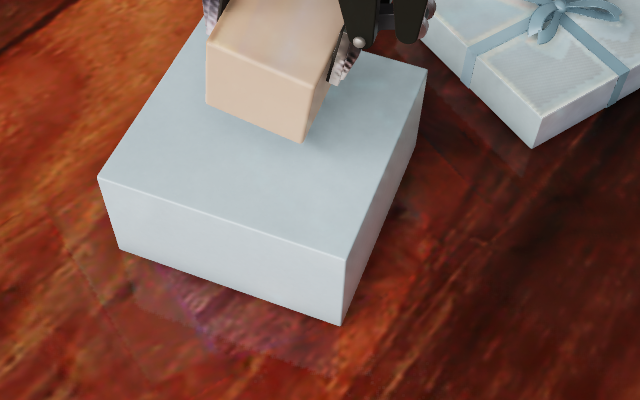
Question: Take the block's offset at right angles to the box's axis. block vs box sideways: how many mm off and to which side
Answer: 3 mm, right
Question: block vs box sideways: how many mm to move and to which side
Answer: 3 mm, left
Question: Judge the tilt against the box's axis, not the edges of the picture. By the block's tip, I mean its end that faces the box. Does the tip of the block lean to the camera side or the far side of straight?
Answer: It leans to the far side, by 12°.
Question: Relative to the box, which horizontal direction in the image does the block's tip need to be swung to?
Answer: Right
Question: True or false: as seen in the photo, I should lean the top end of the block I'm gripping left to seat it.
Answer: True
